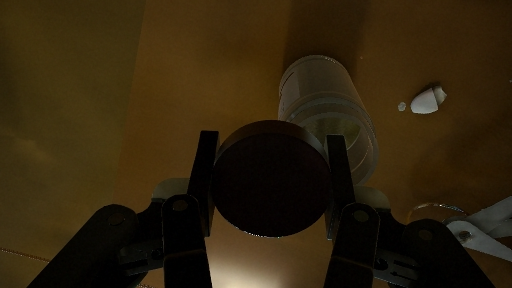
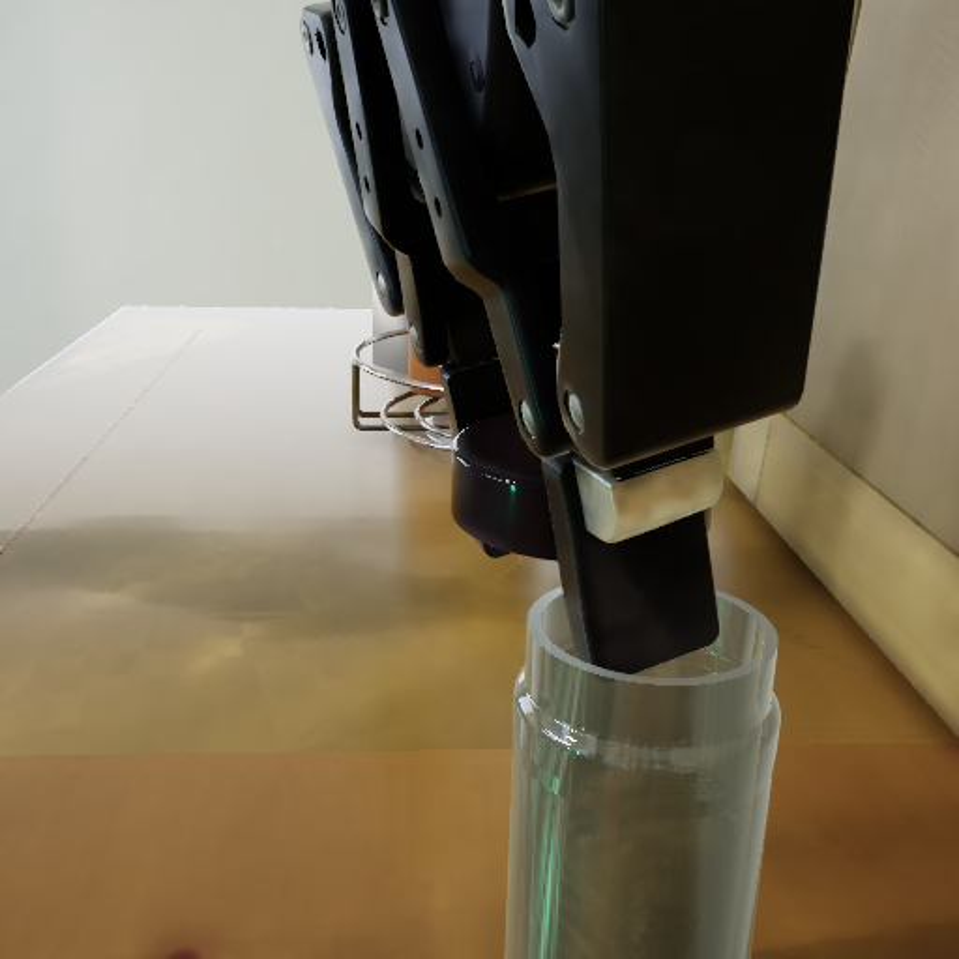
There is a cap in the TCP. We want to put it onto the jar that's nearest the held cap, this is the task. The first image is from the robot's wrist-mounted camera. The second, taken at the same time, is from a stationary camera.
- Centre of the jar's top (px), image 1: [329, 156]
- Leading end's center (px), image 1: [271, 172]
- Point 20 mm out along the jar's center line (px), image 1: [335, 182]
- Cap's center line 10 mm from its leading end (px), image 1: [271, 186]
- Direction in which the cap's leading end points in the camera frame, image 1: [0.04, -0.45, 0.89]
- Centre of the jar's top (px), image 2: [650, 625]
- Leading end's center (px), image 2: [580, 512]
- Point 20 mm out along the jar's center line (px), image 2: [660, 503]
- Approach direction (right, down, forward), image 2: [-0.02, 0.95, 0.31]
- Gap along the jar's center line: 11 mm
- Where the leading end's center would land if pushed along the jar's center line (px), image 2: [577, 570]
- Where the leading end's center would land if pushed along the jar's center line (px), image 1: [272, 159]

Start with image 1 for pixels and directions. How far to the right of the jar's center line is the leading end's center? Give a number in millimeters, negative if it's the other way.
-23

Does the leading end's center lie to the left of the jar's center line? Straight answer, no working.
Yes

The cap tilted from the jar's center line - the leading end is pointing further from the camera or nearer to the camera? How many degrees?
Nearer, 1°

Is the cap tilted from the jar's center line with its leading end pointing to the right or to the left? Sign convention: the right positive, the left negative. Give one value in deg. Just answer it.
-1

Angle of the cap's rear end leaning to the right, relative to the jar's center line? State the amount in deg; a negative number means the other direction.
1
